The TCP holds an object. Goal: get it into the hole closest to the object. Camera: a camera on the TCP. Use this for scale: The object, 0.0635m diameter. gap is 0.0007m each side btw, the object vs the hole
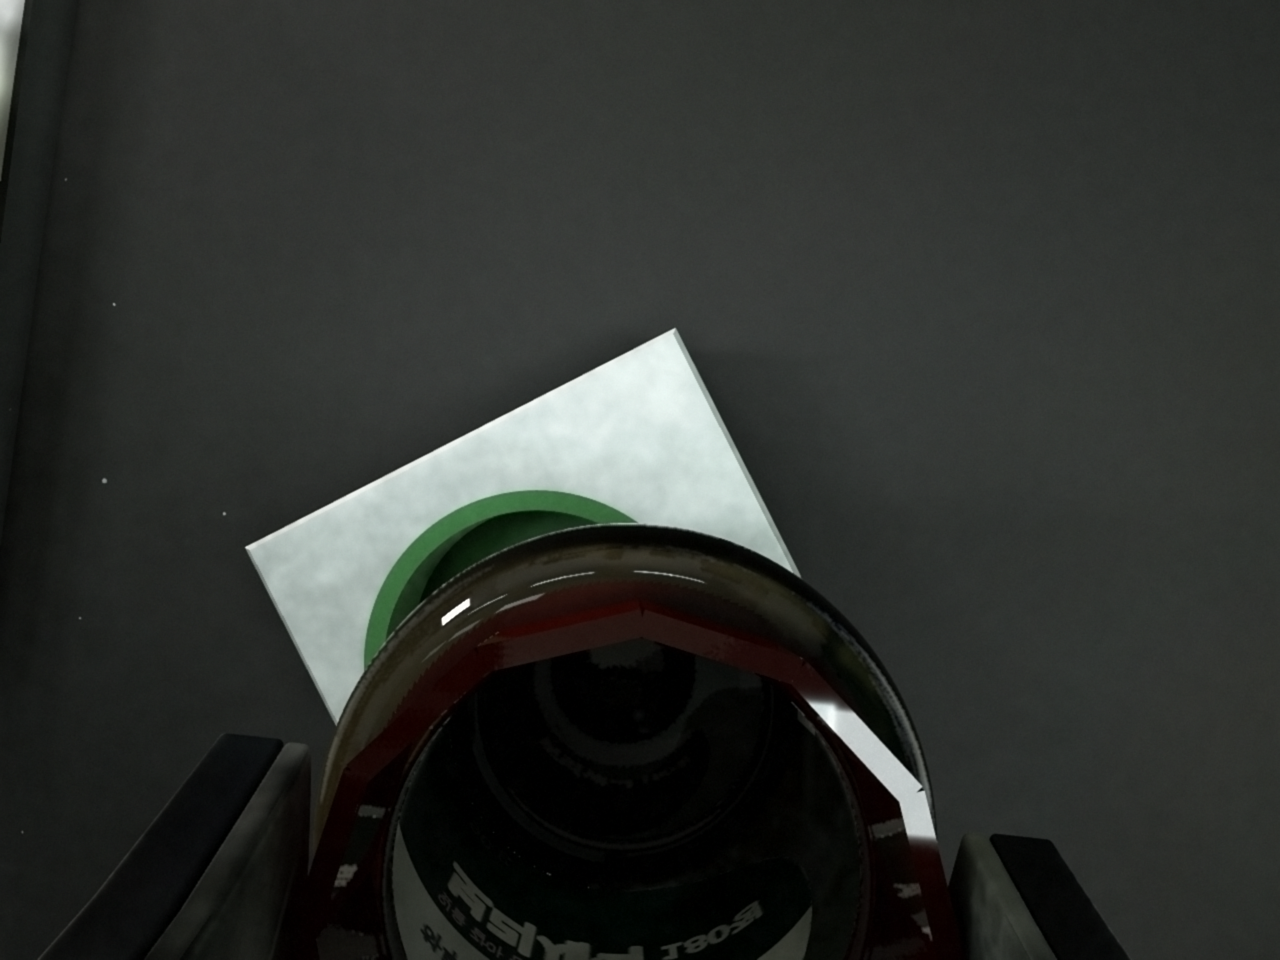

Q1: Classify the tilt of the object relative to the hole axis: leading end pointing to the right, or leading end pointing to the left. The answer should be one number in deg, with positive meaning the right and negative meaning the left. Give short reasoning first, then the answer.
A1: Leading end at (624, 698)
50 mm back along its center line: (625, 755)
If it were straight, that would be at (610, 791)
The difference has a component of 14.6 px to the right
At about 7.13 px/mm, that's 14.6 / 7.13 = 2.0 mm
Its back end leans asin(2.0 / 50) = 2° that way, so its leading end points to the left
So: -2
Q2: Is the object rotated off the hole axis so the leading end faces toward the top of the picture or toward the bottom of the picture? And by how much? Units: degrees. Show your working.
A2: Leading end at (624, 698)
50 mm back along its center line: (625, 755)
If it were straight, that would be at (610, 791)
The difference has a component of 34.6 px toward the top of the picture
At about 7.08 px/mm, that's 34.6 / 7.08 = 4.9 mm
Its back end leans asin(4.9 / 50) = 6° that way, so its leading end points toward the bottom of the picture
So: down, 6°
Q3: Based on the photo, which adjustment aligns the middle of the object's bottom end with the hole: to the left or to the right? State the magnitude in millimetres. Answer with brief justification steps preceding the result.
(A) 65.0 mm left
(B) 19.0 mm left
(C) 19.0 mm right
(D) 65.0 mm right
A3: Leading end at (624, 698), hole at (537, 664)
Gap along the axis ≈ 14.6 mm
Pushed straight in, it lands at (627, 680)
Its miss has a component of 90.1 px to the right
Scale that way ≈ 4.74 px/mm
Offset = 90.1 / 4.74 = 19.0 mm
So: B
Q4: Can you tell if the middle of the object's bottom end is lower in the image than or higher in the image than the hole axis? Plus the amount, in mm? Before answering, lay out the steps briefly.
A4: Leading end at (624, 698), hole at (537, 664)
Gap along the axis ≈ 14.6 mm
Pushed straight in, it lands at (627, 680)
Its miss has a component of 16.1 px toward the bottom of the picture
Scale that way ≈ 4.73 px/mm
Offset = 16.1 / 4.73 = 3.4 mm
So: lower, 3.4 mm
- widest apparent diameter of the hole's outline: 308 px
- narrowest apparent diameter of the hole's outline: 304 px
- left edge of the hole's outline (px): (383, 663)
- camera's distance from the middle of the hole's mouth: 19.9 cm
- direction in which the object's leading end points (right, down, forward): [-0.02, 0.08, 1.00]
